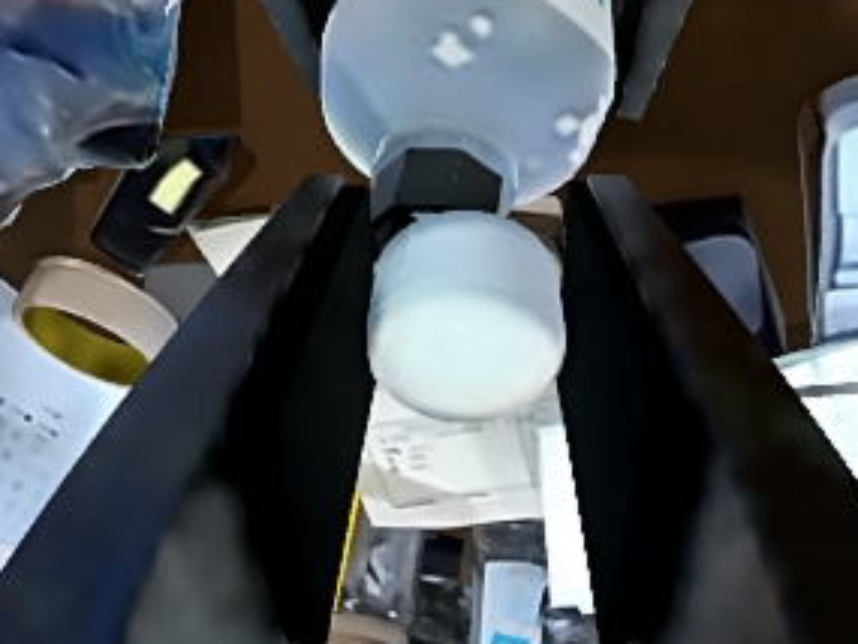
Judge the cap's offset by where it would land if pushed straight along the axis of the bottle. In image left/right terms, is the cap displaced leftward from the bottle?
No
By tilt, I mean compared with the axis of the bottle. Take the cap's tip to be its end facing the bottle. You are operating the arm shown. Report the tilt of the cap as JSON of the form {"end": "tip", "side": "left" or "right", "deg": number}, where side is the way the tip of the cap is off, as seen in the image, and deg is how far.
{"end": "tip", "side": "left", "deg": 4}
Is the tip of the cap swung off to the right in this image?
No.
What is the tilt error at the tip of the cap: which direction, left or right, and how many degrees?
Left, 4°
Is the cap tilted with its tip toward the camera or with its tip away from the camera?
It's tilted 17° with its tip away from the camera.
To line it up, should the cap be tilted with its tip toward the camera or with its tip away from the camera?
Tilt it 17° with its tip toward the camera.
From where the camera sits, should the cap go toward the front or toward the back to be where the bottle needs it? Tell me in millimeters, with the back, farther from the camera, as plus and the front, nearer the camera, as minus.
-1 mm
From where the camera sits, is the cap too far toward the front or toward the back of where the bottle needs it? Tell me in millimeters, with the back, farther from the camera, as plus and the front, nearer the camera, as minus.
+1 mm
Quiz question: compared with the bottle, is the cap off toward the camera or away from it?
Away from it
